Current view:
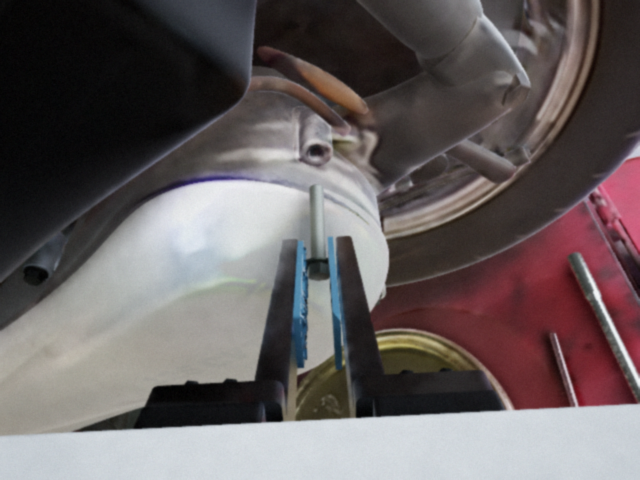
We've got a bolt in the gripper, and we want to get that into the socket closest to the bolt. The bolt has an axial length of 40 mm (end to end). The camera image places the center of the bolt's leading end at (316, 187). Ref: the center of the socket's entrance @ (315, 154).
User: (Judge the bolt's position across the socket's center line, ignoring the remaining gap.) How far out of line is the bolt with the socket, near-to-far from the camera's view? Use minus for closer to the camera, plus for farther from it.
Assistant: +3.1 mm
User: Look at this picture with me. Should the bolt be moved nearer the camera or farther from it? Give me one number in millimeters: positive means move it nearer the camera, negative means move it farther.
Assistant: +3.1 mm
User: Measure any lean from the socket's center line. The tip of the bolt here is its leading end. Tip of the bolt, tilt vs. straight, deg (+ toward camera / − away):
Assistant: 17°
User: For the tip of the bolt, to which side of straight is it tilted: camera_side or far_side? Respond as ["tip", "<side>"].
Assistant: ["tip", "camera_side"]
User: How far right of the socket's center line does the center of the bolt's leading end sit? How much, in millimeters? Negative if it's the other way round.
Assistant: -0.2
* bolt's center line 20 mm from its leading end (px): (317, 230)
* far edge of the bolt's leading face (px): (316, 190)
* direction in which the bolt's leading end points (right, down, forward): [-0.03, -0.91, 0.42]
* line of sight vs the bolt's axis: 59 degrees
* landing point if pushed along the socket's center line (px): (315, 159)
